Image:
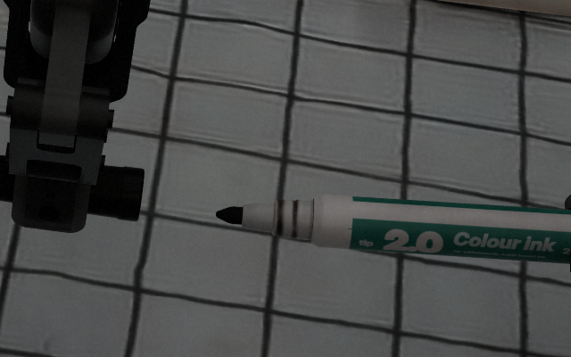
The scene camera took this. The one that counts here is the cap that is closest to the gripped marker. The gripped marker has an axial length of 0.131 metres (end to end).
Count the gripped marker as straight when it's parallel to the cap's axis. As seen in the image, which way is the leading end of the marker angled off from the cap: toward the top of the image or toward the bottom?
bottom
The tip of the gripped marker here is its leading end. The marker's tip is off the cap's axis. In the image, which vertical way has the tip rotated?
Down
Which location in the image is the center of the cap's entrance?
[141, 195]
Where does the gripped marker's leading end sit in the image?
[215, 214]
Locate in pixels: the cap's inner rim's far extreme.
[140, 195]
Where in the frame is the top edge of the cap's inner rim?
[144, 174]
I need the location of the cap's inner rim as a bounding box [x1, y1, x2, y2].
[138, 174, 144, 216]
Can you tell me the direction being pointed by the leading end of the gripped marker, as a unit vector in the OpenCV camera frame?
[-1.00, -0.07, -0.05]
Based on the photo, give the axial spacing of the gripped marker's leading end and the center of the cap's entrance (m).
0.0231 m
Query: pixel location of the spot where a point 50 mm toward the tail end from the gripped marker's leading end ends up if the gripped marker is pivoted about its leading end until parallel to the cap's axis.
[378, 234]
